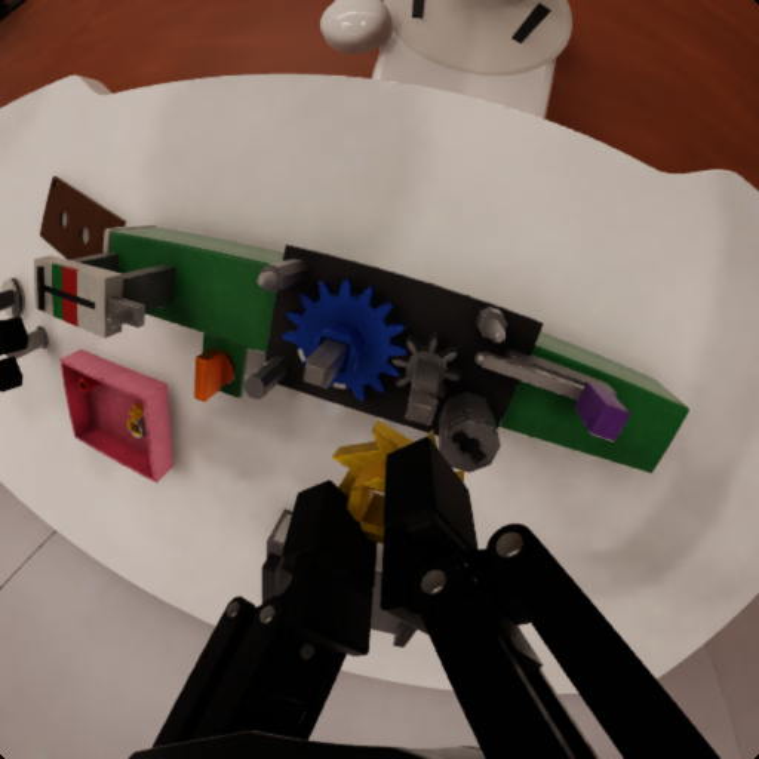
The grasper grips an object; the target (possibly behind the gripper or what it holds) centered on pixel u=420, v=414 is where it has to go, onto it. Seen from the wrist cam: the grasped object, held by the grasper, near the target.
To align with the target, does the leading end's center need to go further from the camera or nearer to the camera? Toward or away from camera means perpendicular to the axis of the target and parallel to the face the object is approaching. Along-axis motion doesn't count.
nearer
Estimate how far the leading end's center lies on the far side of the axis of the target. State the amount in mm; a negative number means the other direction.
+5.1
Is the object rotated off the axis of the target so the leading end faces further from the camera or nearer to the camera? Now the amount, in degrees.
further, 7°
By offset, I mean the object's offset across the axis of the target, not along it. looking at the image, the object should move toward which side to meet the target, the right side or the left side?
the right side
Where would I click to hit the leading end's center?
(397, 481)
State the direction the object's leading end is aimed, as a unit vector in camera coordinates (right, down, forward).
[0.23, -0.25, 0.94]
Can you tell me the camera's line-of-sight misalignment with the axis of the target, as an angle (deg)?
28°
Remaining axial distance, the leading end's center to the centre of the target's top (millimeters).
25.0 mm
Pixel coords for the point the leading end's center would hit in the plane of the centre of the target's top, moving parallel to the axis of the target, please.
(407, 428)
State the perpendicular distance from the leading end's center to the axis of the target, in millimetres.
5.9 mm
